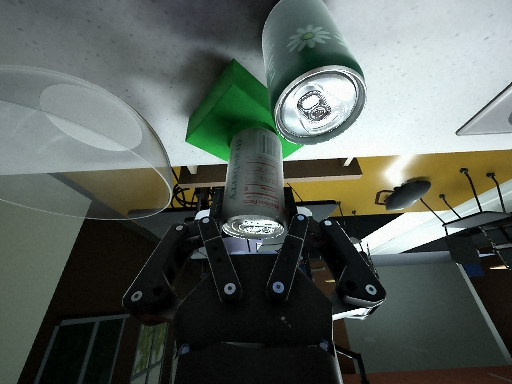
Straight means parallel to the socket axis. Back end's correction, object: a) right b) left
a

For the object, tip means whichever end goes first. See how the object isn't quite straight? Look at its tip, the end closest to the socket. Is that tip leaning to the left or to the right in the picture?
Right

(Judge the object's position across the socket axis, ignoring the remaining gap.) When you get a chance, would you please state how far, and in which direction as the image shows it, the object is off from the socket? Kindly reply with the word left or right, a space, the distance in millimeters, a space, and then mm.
right 5 mm
